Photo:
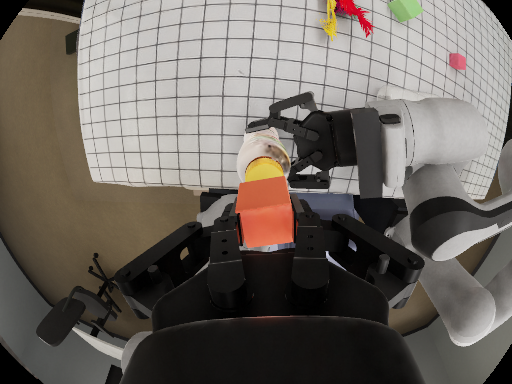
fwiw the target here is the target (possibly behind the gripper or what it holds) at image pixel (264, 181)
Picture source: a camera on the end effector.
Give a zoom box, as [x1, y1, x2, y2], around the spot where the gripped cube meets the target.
[210, 120, 320, 230]
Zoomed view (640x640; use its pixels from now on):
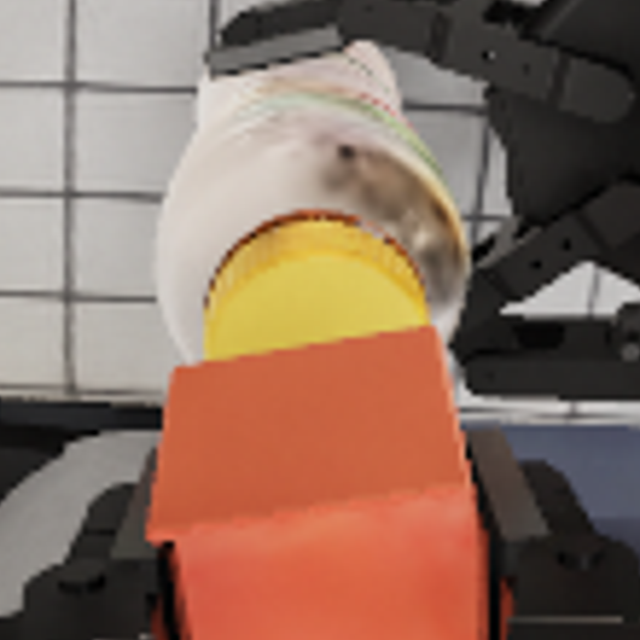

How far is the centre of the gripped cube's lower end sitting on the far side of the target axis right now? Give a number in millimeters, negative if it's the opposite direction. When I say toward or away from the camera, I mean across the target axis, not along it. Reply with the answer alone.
-3.5

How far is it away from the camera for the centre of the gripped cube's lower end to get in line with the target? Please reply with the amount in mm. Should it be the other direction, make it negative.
+3.5

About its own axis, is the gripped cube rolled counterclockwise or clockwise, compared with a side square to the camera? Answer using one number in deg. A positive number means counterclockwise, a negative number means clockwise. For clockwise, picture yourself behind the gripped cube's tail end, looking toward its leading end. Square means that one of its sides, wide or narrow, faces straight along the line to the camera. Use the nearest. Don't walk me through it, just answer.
+8

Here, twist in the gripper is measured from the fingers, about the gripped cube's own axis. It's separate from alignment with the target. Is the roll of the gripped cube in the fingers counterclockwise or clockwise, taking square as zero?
counterclockwise

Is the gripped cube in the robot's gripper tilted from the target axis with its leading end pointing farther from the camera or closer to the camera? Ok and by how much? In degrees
closer, 7 degrees

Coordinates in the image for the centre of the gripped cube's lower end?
x=325, y=451

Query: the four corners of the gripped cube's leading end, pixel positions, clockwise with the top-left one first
x=168, y=363, x=438, y=319, x=466, y=530, x=227, y=565

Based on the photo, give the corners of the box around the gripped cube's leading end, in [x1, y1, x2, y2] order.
[168, 319, 466, 565]

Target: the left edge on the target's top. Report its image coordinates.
x=206, y=368

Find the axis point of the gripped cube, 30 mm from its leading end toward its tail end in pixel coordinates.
x=331, y=602

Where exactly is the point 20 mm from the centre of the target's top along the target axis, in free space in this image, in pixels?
x=323, y=415

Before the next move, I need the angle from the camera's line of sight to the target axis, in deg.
25 degrees

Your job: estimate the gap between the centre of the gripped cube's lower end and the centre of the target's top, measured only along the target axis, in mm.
37.4 mm

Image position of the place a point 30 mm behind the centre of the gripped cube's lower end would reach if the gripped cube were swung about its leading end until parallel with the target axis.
x=334, y=578

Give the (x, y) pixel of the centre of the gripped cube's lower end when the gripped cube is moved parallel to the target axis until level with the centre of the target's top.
x=317, y=340
